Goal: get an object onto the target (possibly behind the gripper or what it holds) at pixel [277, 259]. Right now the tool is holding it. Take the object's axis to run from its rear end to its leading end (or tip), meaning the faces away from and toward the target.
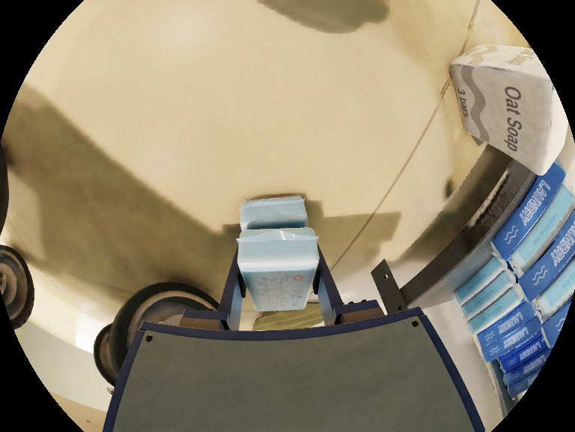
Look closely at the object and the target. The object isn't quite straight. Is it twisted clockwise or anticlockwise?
clockwise
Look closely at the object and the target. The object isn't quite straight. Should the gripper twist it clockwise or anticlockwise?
anticlockwise
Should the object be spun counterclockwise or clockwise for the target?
Counterclockwise
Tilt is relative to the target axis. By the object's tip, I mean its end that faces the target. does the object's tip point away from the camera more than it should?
no
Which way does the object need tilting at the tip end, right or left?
Left
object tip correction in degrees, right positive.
-4
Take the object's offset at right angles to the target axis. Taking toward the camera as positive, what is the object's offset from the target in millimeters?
3.1 mm
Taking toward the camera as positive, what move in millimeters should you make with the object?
-3.1 mm
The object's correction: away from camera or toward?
Away from the camera.
